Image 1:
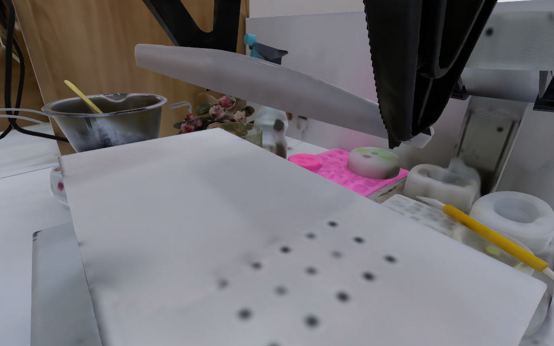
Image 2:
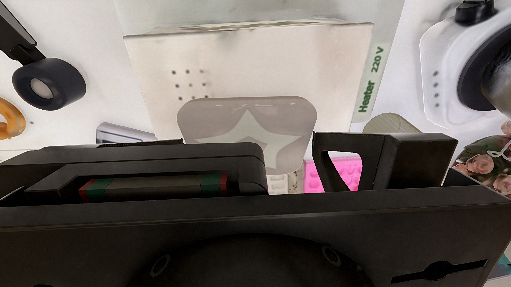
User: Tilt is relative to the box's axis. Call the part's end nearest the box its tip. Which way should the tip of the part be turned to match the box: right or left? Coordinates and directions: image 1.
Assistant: Right

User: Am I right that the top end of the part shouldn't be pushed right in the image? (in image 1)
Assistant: Yes

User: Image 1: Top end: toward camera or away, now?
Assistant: away

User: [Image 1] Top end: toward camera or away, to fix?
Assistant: toward

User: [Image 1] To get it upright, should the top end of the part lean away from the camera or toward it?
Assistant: toward

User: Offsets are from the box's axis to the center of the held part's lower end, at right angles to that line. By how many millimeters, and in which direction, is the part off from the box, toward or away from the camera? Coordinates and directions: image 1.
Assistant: 7.3 mm away from the camera

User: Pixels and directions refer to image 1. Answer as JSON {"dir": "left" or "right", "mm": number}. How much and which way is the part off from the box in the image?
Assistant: {"dir": "right", "mm": 19.6}
